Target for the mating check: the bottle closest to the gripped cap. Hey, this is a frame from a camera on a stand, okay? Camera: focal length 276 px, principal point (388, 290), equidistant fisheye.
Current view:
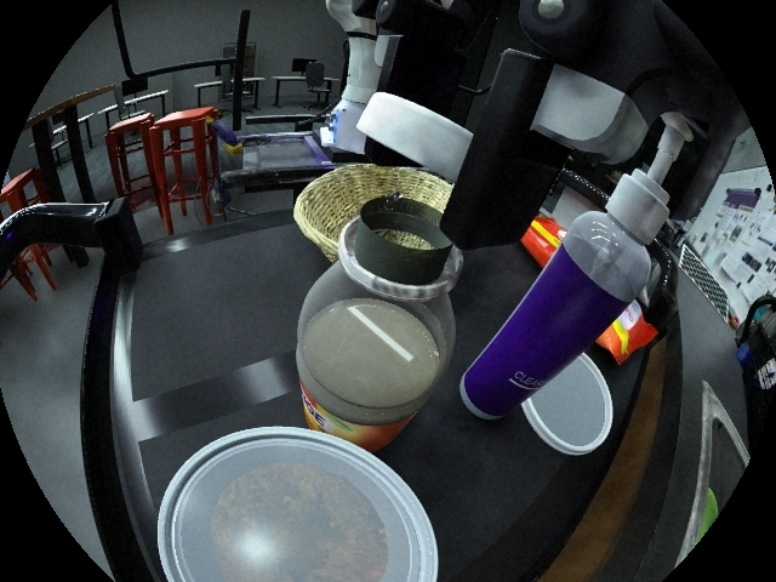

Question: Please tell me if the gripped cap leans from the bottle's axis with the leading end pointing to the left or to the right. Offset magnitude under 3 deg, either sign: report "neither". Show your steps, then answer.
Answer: Leading end at (426, 159)
10 mm back along its center line: (447, 122)
If it were straight, that would be at (438, 119)
The difference has a component of 9.7 px to the right
At about 4.58 px/mm, that's 9.7 / 4.58 = 2.1 mm
Its top leans asin(2.1 / 10) = 12° that way, so its leading end points to the left
Final answer: left

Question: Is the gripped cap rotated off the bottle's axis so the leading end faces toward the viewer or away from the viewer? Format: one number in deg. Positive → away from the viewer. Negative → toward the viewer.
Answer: -10

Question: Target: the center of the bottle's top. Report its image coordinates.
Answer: (404, 243)

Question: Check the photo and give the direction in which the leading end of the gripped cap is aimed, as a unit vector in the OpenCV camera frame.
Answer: [-0.43, 0.73, 0.53]

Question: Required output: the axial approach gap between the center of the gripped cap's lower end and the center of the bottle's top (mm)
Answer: 24.3 mm

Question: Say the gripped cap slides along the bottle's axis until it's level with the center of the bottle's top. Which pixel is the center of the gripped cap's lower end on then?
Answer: (402, 243)

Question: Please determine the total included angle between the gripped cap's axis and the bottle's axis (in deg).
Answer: 16 deg
